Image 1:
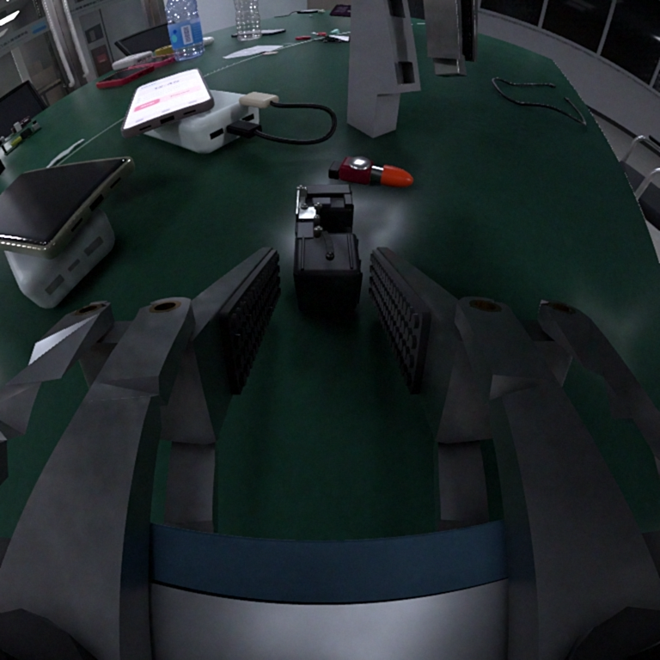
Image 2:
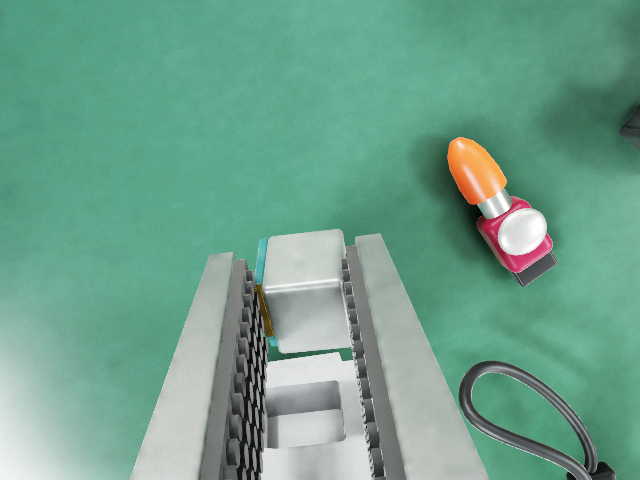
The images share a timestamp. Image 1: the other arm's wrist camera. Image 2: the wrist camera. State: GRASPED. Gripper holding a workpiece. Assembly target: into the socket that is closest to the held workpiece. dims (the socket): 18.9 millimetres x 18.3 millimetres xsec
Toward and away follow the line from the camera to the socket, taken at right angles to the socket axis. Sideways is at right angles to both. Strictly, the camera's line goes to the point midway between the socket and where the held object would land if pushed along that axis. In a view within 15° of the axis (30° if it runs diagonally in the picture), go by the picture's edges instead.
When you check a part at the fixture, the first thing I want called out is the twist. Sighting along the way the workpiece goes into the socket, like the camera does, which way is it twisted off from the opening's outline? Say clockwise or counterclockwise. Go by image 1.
clockwise

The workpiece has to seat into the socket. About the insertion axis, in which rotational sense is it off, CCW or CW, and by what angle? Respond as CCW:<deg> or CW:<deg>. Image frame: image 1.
CW:5

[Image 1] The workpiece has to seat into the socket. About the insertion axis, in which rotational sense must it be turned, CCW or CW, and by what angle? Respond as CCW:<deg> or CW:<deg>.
CCW:5

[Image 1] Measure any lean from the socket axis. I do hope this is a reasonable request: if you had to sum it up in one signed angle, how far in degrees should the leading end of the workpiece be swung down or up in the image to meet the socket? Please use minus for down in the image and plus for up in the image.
+4°

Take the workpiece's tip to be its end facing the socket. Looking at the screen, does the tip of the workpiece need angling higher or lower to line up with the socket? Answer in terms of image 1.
Higher

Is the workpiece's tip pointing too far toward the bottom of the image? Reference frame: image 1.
Yes

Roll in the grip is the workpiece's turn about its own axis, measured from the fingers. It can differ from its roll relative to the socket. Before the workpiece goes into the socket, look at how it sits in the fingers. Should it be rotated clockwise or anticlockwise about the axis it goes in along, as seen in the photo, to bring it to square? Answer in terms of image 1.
It should be rotated anticlockwise.

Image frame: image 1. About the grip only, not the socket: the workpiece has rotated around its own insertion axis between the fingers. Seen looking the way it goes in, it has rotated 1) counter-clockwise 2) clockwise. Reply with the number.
2

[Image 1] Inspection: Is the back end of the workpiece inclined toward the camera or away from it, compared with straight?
The back end is inclined 4° away from the camera.

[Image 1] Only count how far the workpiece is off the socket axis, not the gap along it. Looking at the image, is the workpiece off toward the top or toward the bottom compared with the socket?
It's off toward the top of the image.

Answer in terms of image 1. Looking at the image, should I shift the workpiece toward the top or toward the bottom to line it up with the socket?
Shift it toward the bottom of the image.

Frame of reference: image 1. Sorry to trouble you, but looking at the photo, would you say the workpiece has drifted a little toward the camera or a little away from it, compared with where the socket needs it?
toward

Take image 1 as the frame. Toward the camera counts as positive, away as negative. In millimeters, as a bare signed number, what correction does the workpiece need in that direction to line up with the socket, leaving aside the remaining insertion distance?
-5
